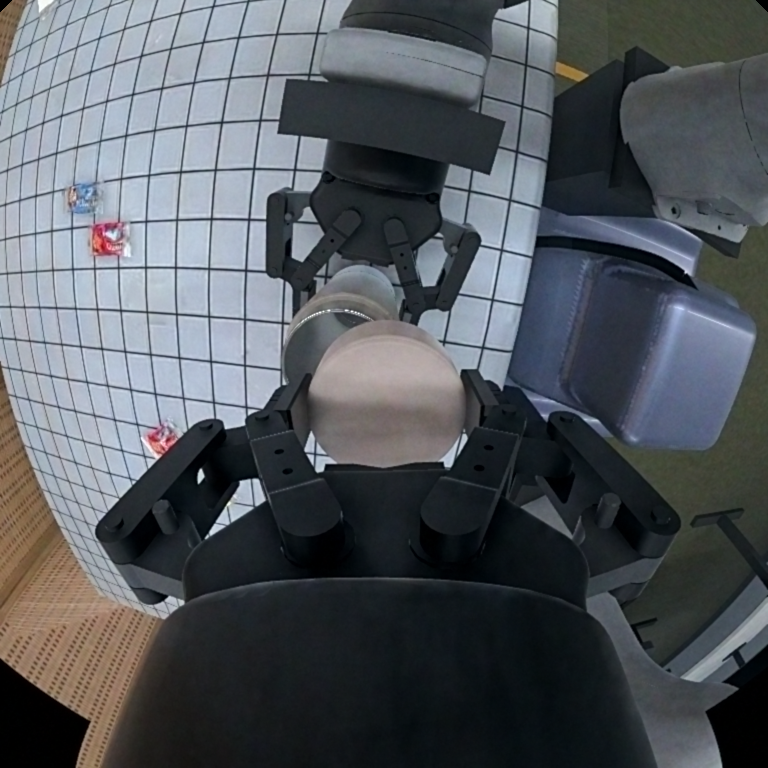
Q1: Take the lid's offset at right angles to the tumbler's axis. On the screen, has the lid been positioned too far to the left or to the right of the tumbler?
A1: It has been positioned too far to the right.
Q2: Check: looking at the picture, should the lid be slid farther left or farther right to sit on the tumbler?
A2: Farther left
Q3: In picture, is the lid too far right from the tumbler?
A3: Yes
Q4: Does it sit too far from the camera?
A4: Yes.
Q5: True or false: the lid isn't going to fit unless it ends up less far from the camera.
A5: True
